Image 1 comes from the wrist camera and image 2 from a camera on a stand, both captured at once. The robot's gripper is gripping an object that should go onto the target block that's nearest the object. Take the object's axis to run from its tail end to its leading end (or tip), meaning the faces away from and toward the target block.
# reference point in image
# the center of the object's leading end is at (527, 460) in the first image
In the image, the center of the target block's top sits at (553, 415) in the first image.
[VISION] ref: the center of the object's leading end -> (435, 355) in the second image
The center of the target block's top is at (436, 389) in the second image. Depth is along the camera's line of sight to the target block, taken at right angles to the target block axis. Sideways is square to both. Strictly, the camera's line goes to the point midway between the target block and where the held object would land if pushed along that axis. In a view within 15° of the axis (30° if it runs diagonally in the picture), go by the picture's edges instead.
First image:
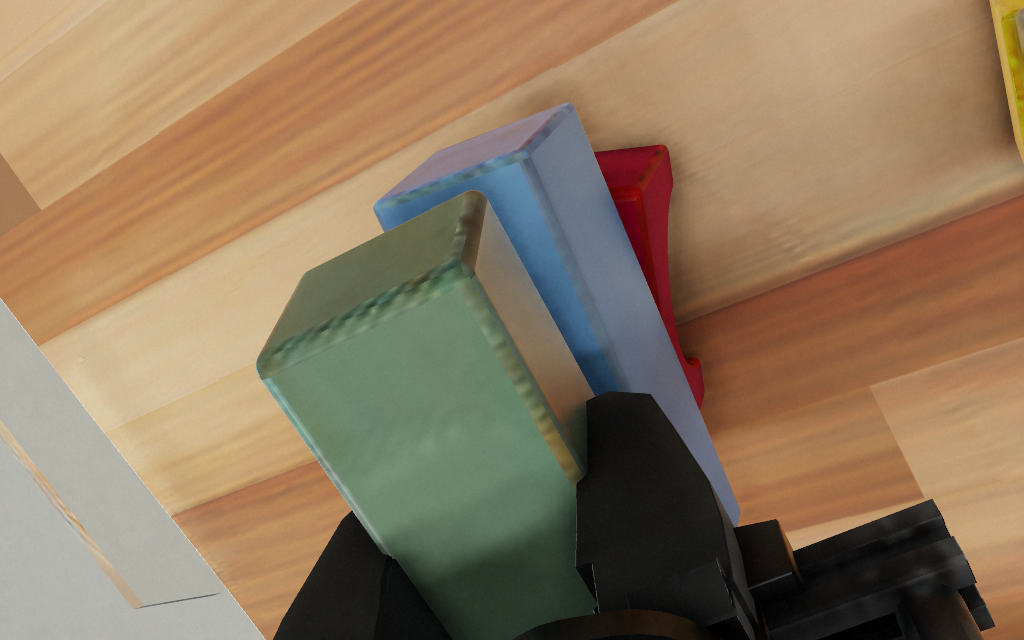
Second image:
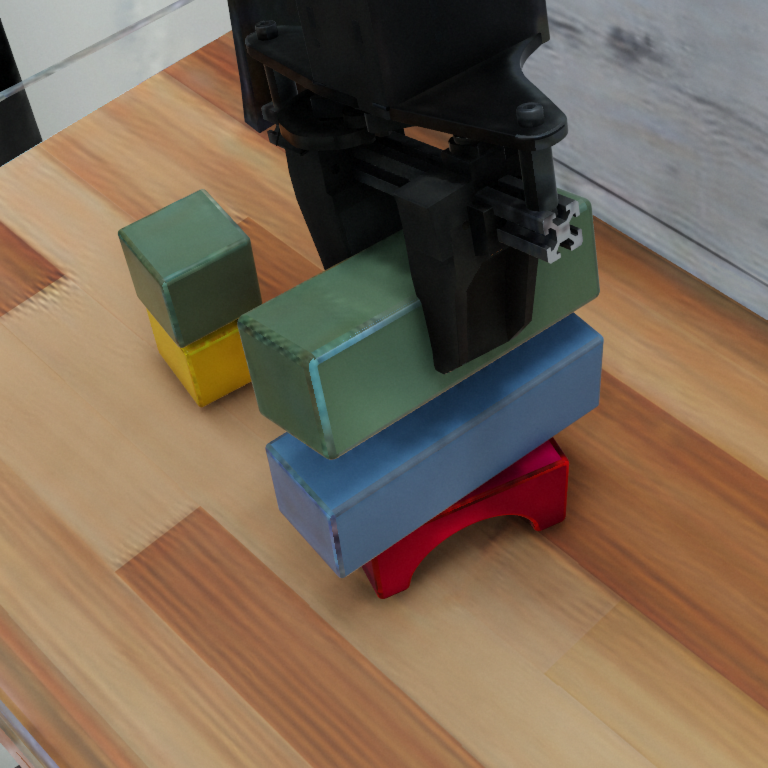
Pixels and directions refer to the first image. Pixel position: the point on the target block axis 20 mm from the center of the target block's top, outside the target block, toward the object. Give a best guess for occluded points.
(517, 484)
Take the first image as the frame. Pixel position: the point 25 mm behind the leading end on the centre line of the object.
(524, 562)
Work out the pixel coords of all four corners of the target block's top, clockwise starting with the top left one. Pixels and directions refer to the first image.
(362, 207), (521, 147), (728, 607), (578, 628)
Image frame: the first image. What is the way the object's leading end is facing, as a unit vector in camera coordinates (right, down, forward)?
[0.03, -0.43, 0.90]
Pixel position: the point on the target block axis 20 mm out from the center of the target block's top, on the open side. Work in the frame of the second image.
(433, 337)
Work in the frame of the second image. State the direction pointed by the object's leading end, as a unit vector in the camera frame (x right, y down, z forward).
[0.17, 0.81, 0.56]
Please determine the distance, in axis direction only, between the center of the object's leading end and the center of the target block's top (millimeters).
13 mm
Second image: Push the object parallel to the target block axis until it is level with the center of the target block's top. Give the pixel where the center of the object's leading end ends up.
(437, 390)
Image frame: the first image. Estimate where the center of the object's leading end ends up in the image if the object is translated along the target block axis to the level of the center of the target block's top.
(550, 415)
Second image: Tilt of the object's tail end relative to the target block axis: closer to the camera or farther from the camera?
Farther
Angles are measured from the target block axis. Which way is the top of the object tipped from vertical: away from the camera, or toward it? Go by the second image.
away
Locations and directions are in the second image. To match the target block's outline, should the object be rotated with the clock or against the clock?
with
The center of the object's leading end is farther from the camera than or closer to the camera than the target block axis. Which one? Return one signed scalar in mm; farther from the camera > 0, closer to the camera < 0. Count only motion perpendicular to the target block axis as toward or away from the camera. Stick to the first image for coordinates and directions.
0
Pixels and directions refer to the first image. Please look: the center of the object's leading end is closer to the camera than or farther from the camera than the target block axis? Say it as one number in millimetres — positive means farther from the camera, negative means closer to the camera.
0
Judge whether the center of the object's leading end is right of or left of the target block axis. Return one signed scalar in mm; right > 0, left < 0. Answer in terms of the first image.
0
